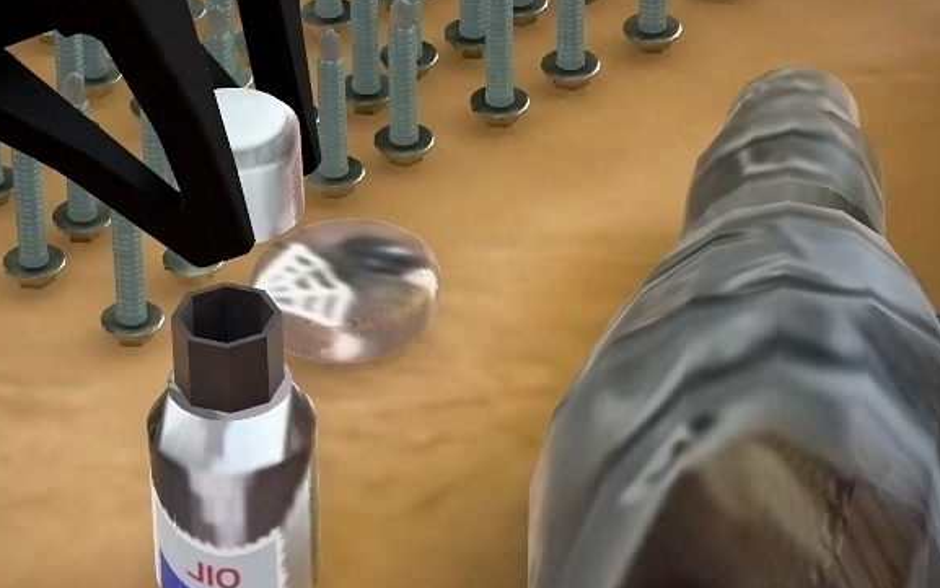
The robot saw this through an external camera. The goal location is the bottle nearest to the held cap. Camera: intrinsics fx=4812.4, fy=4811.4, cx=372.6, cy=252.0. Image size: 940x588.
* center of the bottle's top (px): (226, 314)
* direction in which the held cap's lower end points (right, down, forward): [0.02, 0.81, 0.59]
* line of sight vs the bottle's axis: 53.7°
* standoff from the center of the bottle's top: 26.2 mm
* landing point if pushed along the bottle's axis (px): (240, 315)
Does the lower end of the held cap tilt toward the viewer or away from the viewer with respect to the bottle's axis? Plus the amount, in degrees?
away, 0.5°
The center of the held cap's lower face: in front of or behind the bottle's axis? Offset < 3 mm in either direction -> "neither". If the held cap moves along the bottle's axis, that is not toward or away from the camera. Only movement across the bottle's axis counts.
neither
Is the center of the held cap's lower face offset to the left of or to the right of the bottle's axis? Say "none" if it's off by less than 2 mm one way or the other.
right
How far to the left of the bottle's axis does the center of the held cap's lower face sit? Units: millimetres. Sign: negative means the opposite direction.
-2.8
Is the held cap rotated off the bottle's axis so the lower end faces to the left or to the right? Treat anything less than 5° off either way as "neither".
neither
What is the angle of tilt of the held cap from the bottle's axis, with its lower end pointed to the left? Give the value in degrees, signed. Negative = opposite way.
+0.1
